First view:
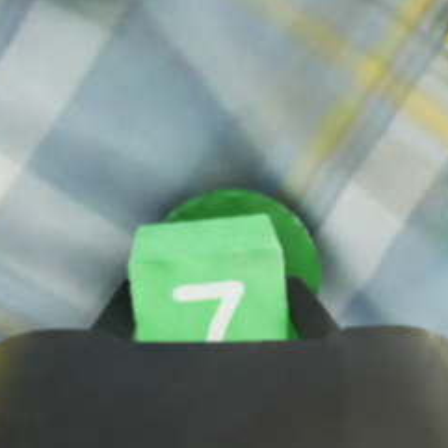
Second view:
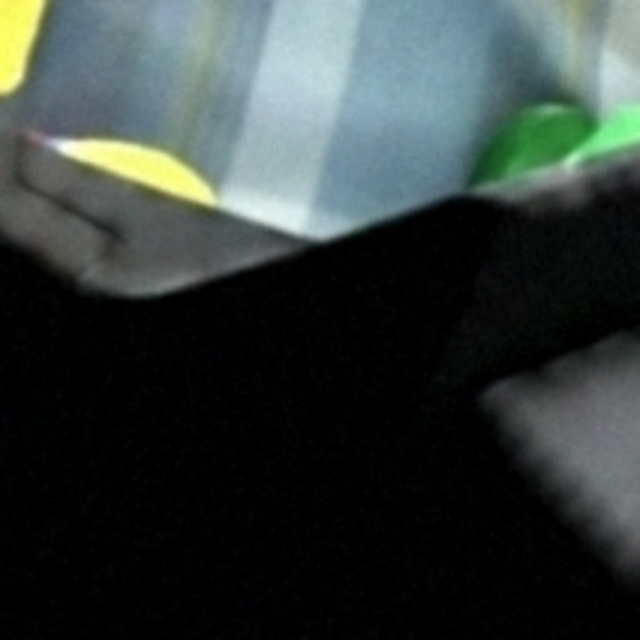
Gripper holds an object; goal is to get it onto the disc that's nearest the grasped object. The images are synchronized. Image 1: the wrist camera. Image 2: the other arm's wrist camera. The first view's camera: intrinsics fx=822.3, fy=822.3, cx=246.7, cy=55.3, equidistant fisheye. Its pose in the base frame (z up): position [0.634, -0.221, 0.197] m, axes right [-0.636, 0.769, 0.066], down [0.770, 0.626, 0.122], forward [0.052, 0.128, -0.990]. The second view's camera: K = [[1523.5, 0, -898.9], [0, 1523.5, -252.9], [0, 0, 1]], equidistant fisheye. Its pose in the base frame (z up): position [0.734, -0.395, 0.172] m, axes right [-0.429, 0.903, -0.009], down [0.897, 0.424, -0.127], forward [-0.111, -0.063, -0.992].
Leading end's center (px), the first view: [209, 281]
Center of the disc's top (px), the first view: [232, 281]
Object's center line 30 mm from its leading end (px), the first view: [212, 328]
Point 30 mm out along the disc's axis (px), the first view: [239, 335]
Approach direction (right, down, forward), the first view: [-0.07, -0.12, 0.99]
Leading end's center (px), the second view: [590, 237]
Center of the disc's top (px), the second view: [555, 245]
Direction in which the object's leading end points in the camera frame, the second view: [0.03, 0.20, 0.98]
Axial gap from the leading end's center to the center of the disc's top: 12 mm
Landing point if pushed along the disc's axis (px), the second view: [534, 229]
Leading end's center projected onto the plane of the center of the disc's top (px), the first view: [208, 261]
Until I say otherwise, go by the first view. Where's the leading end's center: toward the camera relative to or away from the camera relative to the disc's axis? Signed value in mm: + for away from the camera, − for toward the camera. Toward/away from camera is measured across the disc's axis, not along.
-6
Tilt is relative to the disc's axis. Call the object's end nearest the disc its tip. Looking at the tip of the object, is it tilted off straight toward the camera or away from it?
Away
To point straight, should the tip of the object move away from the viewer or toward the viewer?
toward
